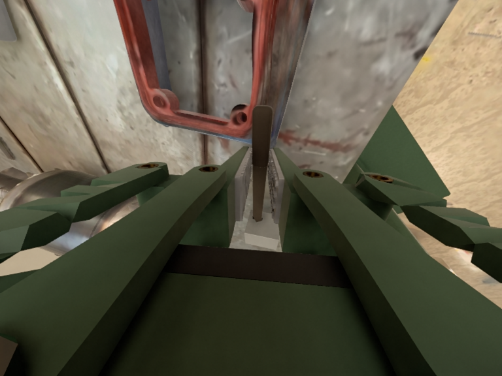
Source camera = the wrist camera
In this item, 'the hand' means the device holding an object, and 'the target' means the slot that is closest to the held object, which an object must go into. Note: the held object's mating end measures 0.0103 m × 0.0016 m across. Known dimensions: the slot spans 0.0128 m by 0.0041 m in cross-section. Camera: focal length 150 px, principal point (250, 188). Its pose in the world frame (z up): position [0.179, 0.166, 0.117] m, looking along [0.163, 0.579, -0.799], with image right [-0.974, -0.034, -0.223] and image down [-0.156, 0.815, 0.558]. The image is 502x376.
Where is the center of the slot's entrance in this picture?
(257, 218)
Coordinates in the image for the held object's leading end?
(256, 221)
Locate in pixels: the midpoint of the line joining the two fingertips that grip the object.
(260, 162)
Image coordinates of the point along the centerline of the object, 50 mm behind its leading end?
(258, 189)
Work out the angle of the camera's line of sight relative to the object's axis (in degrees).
38 degrees
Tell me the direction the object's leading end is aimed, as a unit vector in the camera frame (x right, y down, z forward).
[-0.01, 0.78, 0.63]
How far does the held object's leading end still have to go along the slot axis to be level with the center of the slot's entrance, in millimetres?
4 mm
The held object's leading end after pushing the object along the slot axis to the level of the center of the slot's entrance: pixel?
(256, 223)
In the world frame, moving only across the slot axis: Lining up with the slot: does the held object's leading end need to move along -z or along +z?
-z
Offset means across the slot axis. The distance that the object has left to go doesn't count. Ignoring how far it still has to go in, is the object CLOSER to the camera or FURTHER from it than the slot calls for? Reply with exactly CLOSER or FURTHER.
CLOSER
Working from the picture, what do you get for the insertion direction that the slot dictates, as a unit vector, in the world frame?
[0.00, 0.97, -0.23]
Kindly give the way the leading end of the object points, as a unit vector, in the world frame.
[-0.01, 1.00, -0.07]
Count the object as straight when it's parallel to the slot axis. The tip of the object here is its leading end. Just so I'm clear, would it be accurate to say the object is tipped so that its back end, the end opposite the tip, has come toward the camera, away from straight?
No
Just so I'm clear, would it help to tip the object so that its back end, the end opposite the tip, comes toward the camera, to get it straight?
Yes
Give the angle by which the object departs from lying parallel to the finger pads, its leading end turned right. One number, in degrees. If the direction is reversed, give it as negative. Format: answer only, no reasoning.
0
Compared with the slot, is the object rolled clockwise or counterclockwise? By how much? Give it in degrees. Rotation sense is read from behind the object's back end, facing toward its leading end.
Unclear from this view: probably between 23 degrees clockwise and 9 degrees counterclockwise. I'd look again from closer, or from another side.
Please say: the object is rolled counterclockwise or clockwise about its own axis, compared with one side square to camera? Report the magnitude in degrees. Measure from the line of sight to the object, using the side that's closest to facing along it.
Hard to tell from this view: probably between 24 degrees clockwise and 8 degrees counterclockwise. A closer look or another angle would help.
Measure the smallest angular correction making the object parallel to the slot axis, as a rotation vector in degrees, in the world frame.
[-9, 0, -1]
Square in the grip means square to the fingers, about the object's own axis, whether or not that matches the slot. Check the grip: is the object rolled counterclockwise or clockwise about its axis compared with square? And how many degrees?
Unclear from this view: somewhere between 31 degrees clockwise and 1 degree counterclockwise. A closer look or another angle would help.
